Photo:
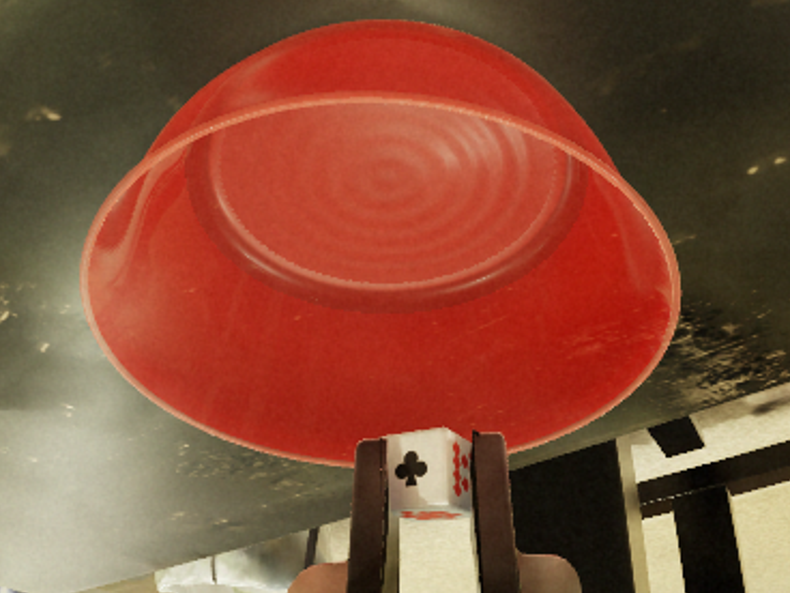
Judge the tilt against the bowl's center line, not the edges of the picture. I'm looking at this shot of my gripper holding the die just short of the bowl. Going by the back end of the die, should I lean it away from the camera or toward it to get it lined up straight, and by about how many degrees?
Toward the camera, 10°
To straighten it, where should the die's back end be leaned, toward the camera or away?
It should be leaned toward the camera.
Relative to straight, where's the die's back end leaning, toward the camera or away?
It's leaning away from the camera.
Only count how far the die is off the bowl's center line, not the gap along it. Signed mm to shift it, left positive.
10.7 mm
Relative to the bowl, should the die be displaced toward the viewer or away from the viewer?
Toward the viewer
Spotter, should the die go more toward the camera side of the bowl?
Yes
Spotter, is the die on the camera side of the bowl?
No
